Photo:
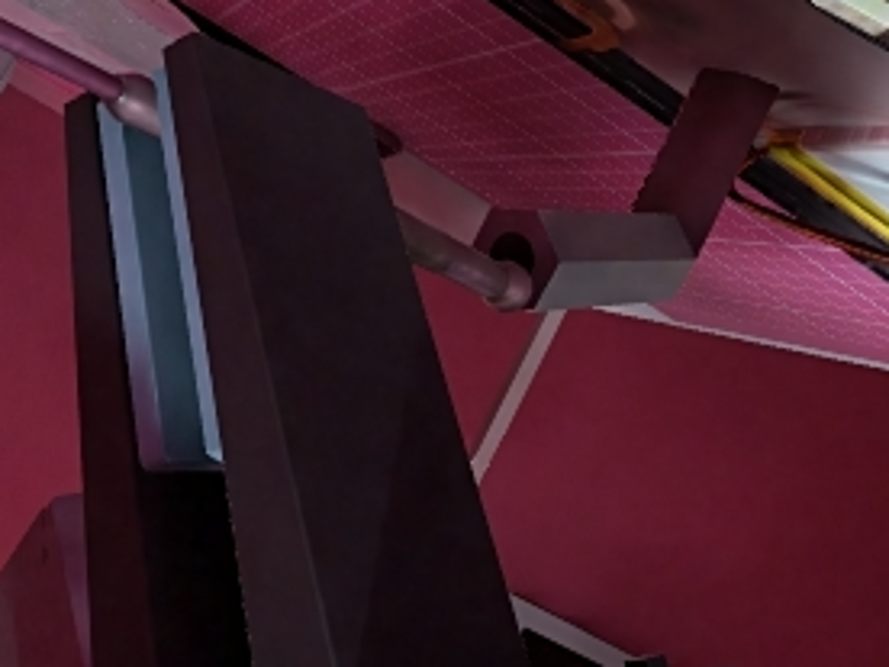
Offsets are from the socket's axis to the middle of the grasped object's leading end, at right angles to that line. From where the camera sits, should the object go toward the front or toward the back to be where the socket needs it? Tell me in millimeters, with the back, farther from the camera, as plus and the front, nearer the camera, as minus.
+2 mm
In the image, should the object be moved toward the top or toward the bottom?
Top
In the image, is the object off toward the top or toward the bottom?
Bottom
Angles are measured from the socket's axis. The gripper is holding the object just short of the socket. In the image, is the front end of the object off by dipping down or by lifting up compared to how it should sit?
down
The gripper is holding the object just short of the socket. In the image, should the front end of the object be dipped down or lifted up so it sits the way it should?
up
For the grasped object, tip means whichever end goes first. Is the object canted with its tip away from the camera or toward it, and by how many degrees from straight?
Tip away from the camera, 8°
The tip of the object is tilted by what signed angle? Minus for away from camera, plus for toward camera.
-8°
